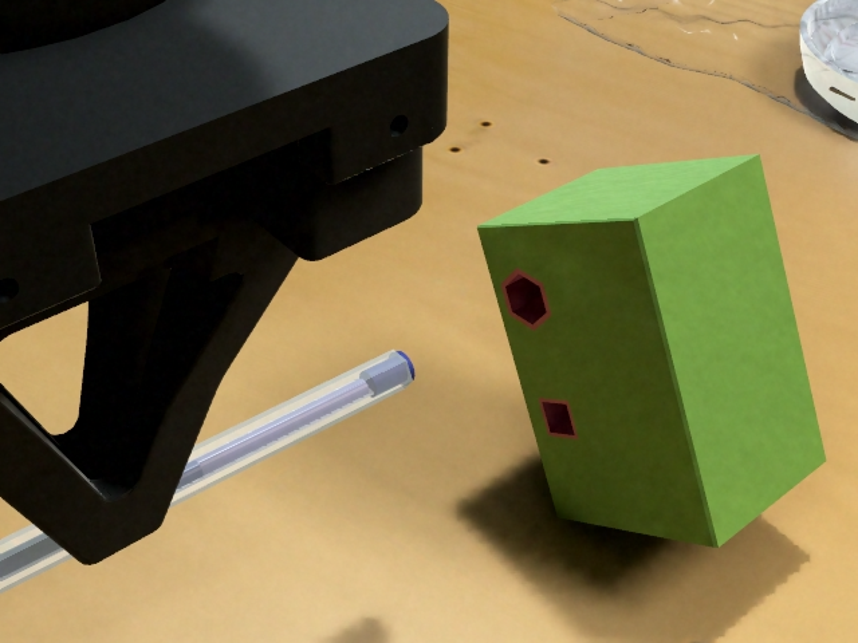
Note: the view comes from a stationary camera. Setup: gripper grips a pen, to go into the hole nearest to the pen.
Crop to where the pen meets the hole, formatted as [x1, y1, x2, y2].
[210, 140, 570, 500]
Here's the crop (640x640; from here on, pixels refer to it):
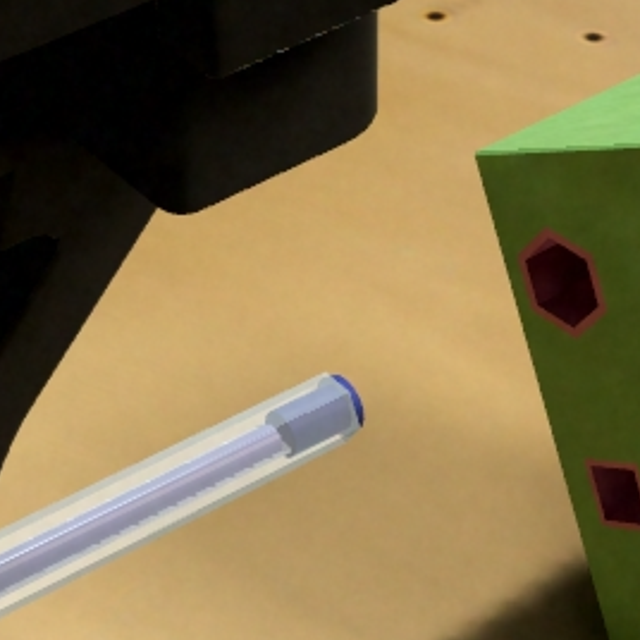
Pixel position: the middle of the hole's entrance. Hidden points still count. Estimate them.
(561,283)
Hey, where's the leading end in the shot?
(346,398)
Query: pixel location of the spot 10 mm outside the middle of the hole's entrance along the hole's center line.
(502,314)
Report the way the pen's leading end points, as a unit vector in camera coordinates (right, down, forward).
[0.77, -0.37, 0.52]
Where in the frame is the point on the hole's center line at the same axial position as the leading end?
(335,404)
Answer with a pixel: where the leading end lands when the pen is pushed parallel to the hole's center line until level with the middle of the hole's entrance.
(572,276)
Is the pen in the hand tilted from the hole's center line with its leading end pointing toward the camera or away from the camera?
Toward
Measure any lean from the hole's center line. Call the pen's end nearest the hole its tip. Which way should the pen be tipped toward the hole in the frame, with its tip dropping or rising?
rising
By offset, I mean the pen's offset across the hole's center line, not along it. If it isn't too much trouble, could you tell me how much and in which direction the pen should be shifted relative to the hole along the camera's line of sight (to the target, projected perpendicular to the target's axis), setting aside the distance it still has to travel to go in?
2 mm away from the camera
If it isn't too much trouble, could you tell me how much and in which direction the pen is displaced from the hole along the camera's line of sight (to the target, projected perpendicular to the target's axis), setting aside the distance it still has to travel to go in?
2 mm toward the camera
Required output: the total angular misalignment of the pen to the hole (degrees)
4.5 deg
